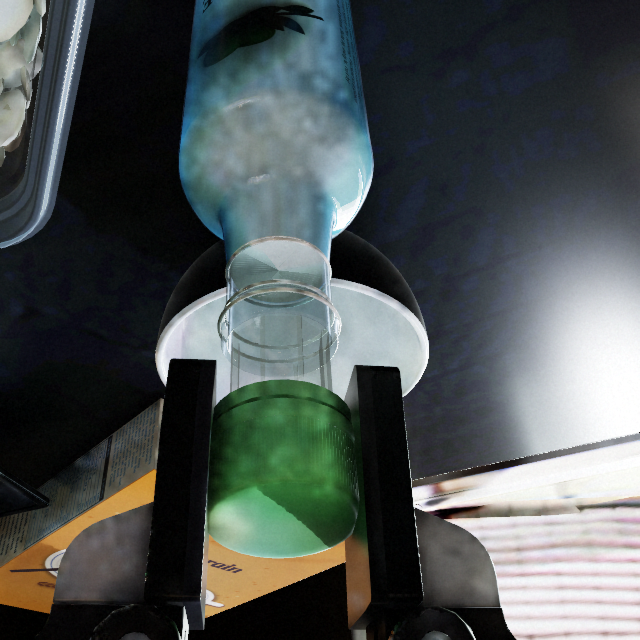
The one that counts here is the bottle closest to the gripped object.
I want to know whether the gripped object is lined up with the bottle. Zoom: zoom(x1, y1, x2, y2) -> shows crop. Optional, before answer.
zoom(70, 280, 420, 630)
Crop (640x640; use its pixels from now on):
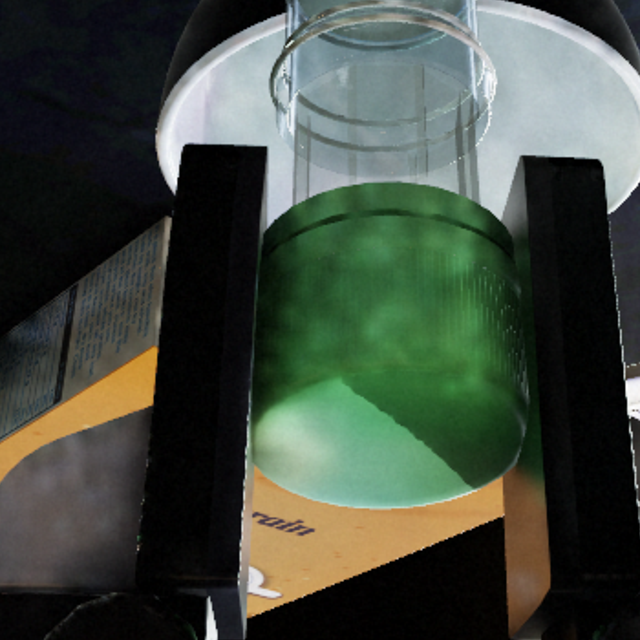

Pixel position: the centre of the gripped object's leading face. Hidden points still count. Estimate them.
(386, 266)

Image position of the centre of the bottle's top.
(386, 226)

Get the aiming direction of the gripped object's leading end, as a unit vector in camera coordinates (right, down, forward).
[-0.05, -0.70, 0.71]

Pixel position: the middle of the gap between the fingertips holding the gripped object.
(390, 196)

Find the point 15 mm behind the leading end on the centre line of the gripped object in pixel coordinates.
(387, 406)

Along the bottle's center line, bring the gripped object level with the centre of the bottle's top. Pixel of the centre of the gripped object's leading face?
(384, 177)

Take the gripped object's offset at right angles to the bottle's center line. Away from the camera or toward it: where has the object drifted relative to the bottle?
Toward it

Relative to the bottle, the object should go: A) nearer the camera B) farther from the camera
B

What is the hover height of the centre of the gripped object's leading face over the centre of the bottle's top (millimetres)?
9.9 mm

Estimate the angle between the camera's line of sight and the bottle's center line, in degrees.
59°

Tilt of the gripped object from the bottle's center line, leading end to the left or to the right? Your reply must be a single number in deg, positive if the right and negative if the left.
0

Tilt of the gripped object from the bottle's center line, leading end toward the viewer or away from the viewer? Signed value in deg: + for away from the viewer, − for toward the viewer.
8

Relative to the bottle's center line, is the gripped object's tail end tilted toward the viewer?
Yes

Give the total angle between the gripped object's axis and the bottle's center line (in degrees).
8°
